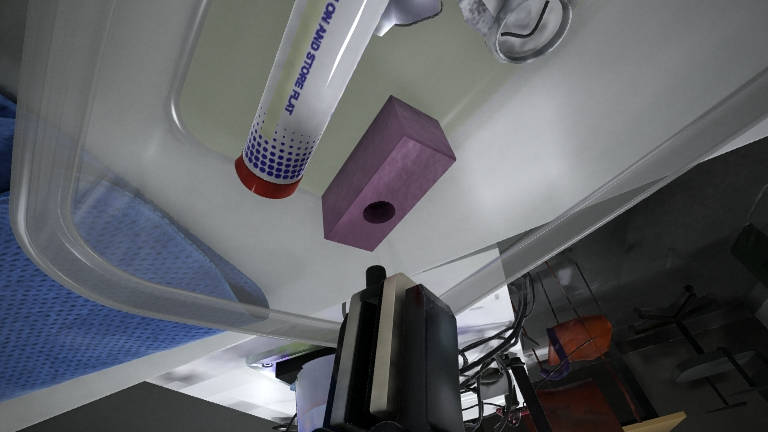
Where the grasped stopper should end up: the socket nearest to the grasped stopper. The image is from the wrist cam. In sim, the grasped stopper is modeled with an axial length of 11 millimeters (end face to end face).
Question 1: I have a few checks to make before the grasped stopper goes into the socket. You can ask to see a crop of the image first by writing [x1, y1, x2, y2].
[260, 190, 440, 370]
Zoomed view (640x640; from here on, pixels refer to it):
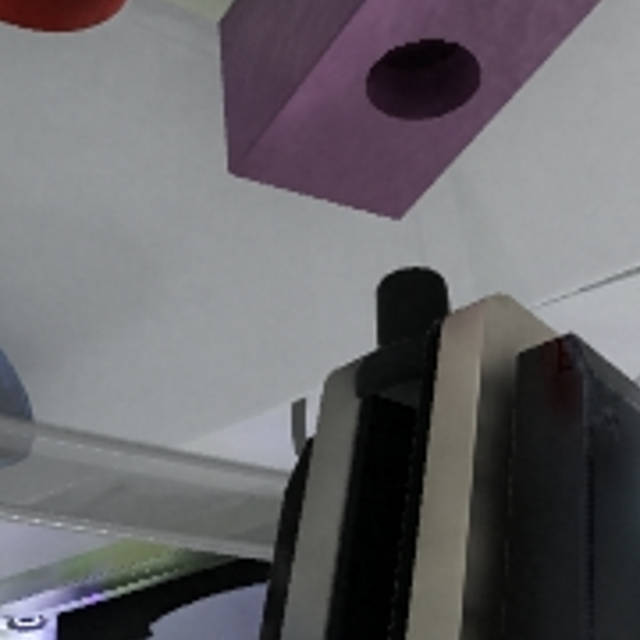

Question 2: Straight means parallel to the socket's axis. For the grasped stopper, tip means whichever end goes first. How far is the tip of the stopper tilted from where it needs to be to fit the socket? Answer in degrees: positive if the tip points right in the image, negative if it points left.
+4°

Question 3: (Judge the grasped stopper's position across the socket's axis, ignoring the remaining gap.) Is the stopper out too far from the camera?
Yes
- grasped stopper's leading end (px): (410, 280)
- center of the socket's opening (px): (423, 81)
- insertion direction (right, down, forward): [-0.16, -0.72, 0.67]
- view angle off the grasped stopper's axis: 60 degrees
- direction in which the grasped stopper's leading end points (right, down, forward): [-0.10, -0.78, 0.61]
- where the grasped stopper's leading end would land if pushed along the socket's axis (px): (379, 110)
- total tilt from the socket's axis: 6 degrees
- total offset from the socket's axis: 5.3 mm
